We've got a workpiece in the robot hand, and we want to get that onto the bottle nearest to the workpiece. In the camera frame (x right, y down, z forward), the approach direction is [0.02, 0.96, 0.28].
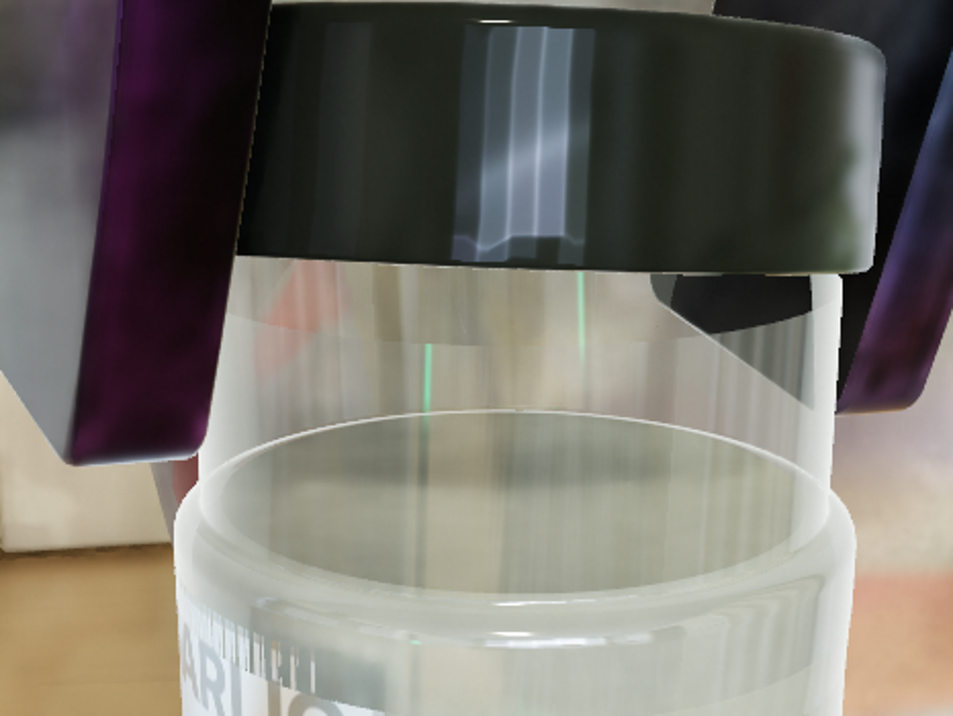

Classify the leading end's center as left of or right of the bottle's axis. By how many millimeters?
left, 1.8 mm
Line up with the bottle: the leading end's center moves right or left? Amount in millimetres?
right, 1.8 mm
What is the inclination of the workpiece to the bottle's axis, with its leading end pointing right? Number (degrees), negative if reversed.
-2
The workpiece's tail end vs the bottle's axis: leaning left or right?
right
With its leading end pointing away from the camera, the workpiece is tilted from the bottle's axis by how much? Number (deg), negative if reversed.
-8
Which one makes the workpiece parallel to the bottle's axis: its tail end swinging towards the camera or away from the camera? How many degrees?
towards, 8°
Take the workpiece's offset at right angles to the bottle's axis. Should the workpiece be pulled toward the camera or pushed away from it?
pushed
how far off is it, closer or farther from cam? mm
closer, 2.6 mm
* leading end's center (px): [481, 252]
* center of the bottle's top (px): [509, 488]
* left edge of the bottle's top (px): [179, 485]
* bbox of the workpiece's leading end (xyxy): [103, 236, 872, 275]
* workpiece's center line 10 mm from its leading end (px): [489, 83]
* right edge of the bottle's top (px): [849, 491]
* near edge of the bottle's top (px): [511, 614]
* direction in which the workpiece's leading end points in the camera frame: [-0.04, 0.99, 0.14]
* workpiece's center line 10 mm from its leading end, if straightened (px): [482, 83]
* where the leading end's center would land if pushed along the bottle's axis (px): [480, 500]
